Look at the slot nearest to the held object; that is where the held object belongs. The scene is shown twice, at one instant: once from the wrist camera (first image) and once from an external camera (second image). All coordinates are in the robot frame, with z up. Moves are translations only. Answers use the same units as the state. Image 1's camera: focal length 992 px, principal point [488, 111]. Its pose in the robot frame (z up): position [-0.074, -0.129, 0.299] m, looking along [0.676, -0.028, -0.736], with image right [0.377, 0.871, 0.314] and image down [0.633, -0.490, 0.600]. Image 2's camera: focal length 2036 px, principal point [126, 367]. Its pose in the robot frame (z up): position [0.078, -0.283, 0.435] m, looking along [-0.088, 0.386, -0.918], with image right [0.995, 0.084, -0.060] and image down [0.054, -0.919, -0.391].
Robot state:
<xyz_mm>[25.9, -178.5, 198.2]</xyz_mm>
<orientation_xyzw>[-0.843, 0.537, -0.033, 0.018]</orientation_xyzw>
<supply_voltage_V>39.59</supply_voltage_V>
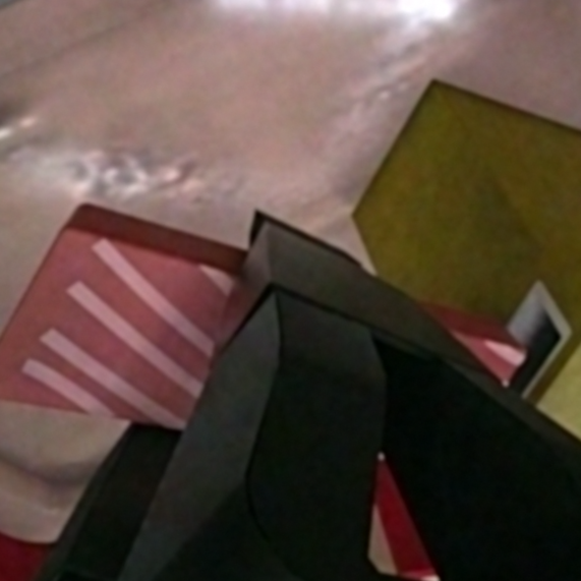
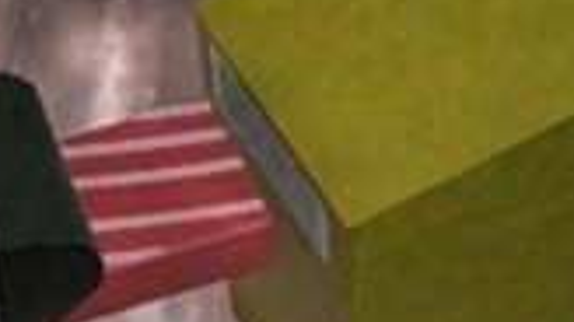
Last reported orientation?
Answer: [-0.843, 0.537, -0.033, 0.018]
